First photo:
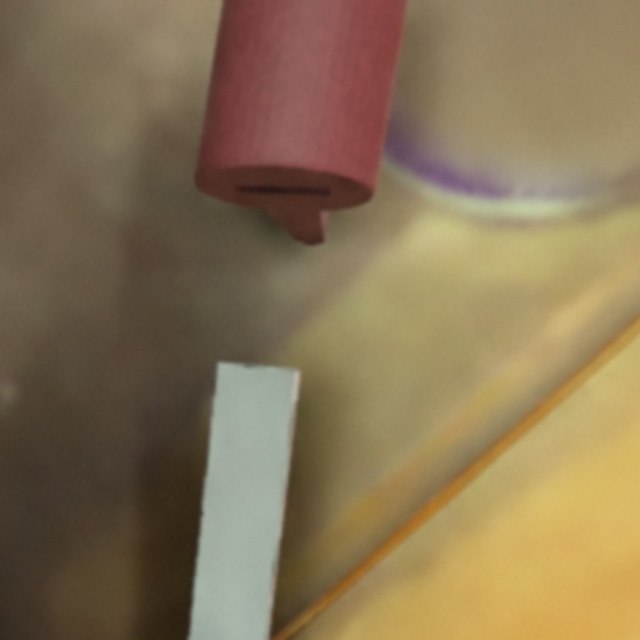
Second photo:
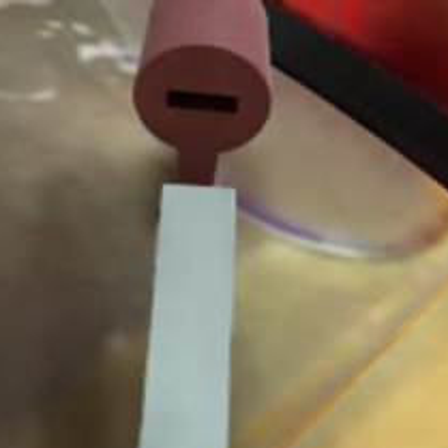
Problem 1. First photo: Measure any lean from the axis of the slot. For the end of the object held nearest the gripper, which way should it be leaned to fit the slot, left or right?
left

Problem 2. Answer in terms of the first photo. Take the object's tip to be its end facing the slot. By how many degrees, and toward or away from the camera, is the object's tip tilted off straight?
9 degrees, toward the camera.

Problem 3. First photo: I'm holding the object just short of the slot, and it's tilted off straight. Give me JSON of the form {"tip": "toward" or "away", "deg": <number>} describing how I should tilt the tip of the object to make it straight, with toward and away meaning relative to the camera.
{"tip": "away", "deg": 9}

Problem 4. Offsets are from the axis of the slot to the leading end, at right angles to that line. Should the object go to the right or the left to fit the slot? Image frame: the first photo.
It should go to the left.

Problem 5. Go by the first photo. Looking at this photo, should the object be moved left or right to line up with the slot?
It should be moved left.

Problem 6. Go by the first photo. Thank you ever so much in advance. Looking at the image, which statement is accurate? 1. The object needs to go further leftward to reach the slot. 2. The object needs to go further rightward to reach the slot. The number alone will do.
1

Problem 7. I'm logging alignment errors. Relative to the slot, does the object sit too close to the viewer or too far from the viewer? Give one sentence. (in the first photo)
It sits too far from the viewer.
